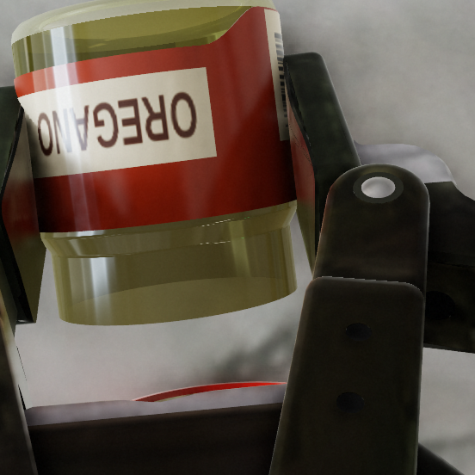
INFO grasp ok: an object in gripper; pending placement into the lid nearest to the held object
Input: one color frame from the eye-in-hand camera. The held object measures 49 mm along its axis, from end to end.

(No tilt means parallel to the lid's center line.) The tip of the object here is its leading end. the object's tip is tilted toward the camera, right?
no
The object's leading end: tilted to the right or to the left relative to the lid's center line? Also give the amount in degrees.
1° right
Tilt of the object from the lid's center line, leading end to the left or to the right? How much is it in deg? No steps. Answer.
1° right
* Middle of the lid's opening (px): (215,412)
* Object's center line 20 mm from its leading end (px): (162,181)
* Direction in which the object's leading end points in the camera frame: [0.13, 0.99, 0.04]
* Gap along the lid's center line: 19.6 mm
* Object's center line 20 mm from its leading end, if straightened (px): (164,181)
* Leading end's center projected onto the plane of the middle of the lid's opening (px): (190,415)
